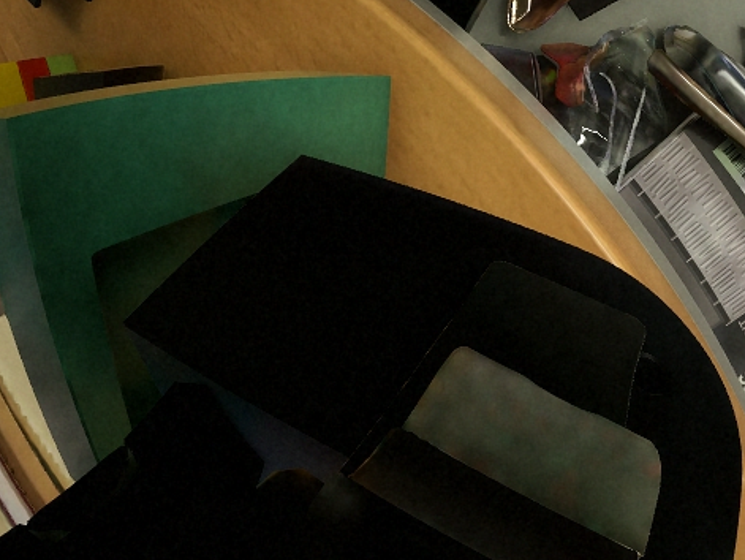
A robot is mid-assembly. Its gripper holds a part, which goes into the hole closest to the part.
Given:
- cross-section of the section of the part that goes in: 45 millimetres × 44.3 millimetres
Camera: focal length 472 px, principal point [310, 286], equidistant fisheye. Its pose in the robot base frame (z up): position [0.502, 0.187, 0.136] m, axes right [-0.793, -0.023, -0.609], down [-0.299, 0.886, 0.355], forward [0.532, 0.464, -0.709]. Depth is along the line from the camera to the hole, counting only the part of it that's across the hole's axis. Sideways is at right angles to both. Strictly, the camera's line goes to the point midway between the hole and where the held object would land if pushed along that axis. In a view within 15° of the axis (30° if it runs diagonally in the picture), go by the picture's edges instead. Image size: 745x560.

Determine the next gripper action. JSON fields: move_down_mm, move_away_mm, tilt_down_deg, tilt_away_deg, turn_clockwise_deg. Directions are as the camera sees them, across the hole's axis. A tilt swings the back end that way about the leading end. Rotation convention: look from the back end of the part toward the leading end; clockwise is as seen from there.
{"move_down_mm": 3.9, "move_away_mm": 7.8, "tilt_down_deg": 1, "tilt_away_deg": -10, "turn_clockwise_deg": 18}

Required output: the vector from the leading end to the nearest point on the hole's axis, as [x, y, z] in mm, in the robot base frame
[0.0, 8.1, -3.1]

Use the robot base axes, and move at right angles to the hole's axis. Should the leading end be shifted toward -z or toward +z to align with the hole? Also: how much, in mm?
-z, 3.1 mm

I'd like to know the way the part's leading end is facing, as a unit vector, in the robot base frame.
[0.98, -0.11, 0.14]

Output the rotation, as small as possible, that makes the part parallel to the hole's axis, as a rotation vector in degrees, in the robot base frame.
[0, 8, 7]

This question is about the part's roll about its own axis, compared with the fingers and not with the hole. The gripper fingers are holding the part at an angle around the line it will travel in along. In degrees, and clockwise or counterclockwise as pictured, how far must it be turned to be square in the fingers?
6.6 degrees, clockwise

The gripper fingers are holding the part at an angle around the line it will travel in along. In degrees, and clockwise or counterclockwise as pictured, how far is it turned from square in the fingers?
6.6 degrees, counterclockwise

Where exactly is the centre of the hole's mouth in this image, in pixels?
[199, 313]

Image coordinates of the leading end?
[242, 313]

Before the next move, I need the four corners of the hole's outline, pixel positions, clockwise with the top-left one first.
[88, 253], [267, 189], [270, 350], [135, 441]

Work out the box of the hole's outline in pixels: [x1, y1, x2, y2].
[88, 189, 270, 441]

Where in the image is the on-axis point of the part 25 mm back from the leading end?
[364, 368]

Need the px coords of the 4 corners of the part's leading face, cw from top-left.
[117, 320], [297, 151], [308, 309], [197, 456]

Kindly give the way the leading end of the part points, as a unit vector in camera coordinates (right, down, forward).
[-0.86, -0.35, 0.37]

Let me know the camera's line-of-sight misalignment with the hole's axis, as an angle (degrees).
46.9 deg

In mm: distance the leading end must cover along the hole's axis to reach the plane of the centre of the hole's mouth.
16.9 mm

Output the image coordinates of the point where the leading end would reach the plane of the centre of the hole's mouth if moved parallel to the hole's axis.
[184, 285]

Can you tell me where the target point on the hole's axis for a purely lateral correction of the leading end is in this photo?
[255, 342]

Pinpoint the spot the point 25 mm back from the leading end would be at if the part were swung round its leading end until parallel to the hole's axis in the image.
[356, 365]
